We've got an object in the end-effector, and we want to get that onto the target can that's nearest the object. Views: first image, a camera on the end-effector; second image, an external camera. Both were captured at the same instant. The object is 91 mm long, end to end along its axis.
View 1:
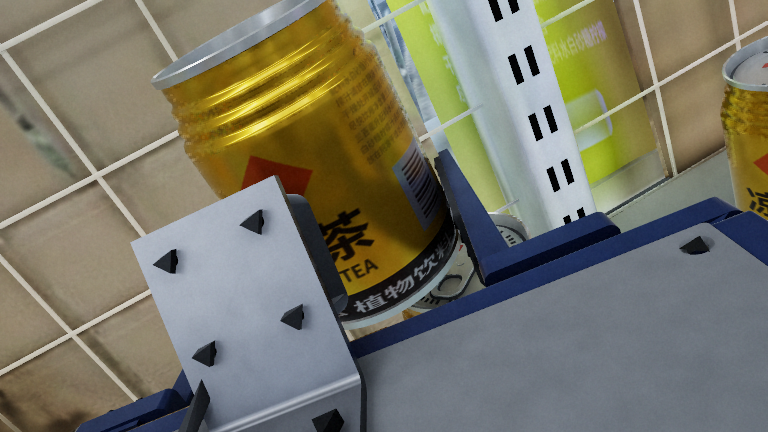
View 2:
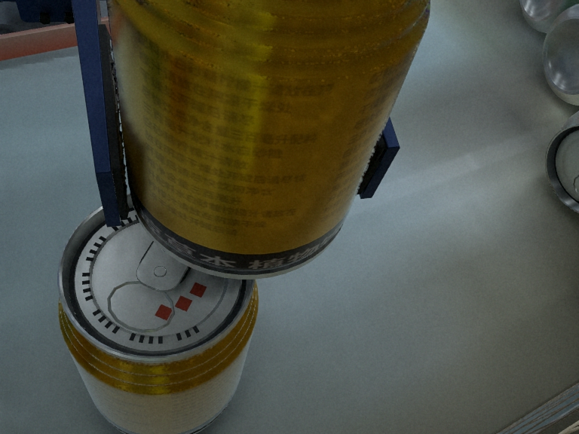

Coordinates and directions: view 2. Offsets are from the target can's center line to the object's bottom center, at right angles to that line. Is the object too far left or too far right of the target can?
right
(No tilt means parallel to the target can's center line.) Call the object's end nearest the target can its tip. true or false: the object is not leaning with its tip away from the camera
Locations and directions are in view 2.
true
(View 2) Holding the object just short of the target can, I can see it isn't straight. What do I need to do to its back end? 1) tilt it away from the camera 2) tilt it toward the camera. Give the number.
2
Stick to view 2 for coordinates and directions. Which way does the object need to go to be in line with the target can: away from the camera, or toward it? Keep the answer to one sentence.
It needs to go toward the camera.
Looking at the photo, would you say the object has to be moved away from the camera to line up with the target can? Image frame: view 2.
No
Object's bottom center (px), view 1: (377, 263)
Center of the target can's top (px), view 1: (457, 255)
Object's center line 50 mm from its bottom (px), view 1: (310, 148)
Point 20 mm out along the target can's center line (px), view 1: (438, 215)
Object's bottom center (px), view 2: (242, 184)
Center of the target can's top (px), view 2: (159, 266)
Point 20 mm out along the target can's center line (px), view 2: (157, 232)
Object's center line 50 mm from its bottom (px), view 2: (261, 49)
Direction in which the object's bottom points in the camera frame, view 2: [-0.16, 0.57, 0.81]
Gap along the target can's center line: 19 mm
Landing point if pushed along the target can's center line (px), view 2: (237, 219)
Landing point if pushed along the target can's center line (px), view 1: (399, 301)
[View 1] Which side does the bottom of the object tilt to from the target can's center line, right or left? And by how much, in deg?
Right, 1°
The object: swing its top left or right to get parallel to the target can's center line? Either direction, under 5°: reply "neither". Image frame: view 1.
neither
